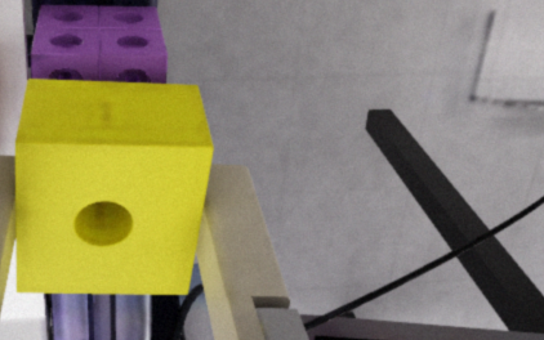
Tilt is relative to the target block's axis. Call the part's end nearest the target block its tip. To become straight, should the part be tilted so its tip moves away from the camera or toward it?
It should be tilted so its tip moves away from the camera.
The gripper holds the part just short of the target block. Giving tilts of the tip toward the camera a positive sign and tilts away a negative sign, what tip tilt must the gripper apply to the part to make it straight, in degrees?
-3°
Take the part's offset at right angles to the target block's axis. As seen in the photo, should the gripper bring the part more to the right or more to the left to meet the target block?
It should bring it more to the left.
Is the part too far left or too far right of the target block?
right
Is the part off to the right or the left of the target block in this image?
The right
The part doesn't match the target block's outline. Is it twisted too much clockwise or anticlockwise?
clockwise
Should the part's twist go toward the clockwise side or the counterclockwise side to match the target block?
counterclockwise
